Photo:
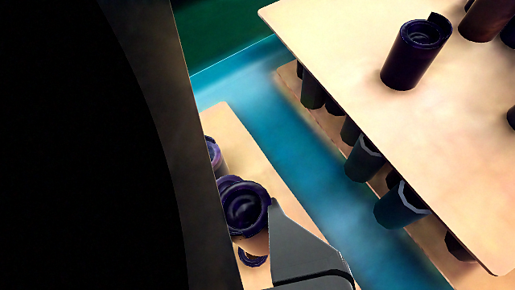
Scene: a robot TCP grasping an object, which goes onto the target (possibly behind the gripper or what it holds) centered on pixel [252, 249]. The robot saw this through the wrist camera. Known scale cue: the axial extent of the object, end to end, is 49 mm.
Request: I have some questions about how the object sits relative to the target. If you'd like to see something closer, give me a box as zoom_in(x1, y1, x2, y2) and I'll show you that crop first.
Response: zoom_in(210, 190, 310, 290)
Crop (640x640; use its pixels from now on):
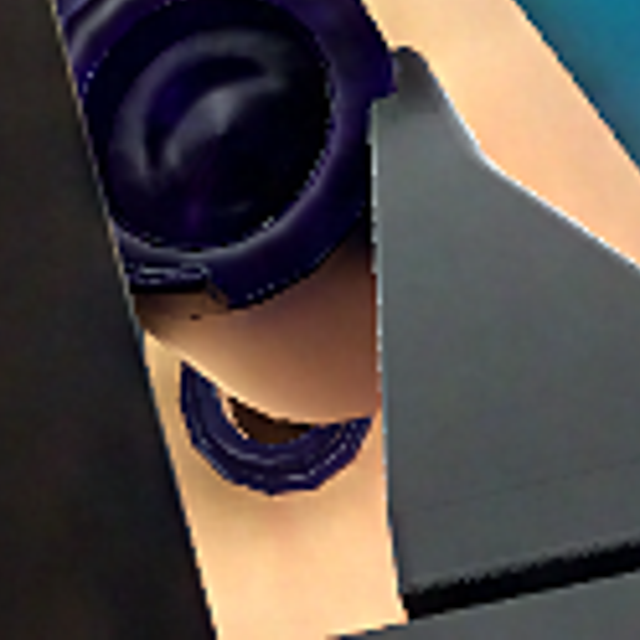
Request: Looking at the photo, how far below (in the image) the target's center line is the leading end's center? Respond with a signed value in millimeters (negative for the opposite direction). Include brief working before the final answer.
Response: Leading end at (325, 260), target at (274, 381)
Gap along the axis ≈ 51.5 mm
Pushed straight on, it lands at (352, 334)
Its miss has a component of 46.3 px up in the image
Scale that way ≈ 8.53 px/mm
Offset = 46.3 / 8.53 = 5.4 mm
Answer: -5.4
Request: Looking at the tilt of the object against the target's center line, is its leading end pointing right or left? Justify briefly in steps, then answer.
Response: Leading end at (325, 260)
30 mm back along its center line: (246, 165)
If it were straight, that would be at (300, 195)
The difference has a component of 54.4 px left
At about 11.94 px/mm, that's 54.4 / 11.94 = 4.6 mm
Its upper end leans asin(4.6 / 30) = 9° that way, so its leading end points right
Answer: Right
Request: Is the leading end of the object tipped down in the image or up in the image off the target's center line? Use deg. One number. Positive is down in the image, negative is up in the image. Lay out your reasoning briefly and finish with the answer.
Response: Leading end at (325, 260)
30 mm back along its center line: (246, 165)
If it were straight, that would be at (300, 195)
The difference has a component of 31.8 px up in the image
At about 12.15 px/mm, that's 31.8 / 12.15 = 2.6 mm
Its upper end leans asin(2.6 / 30) = 5° that way, so its leading end points down in the image
Answer: 5
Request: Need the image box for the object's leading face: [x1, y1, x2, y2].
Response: [177, 112, 476, 423]
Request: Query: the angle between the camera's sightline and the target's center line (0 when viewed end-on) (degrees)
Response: 8
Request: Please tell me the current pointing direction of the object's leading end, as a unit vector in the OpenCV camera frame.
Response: [0.23, 0.53, 0.82]
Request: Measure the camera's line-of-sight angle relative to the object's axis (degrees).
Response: 19
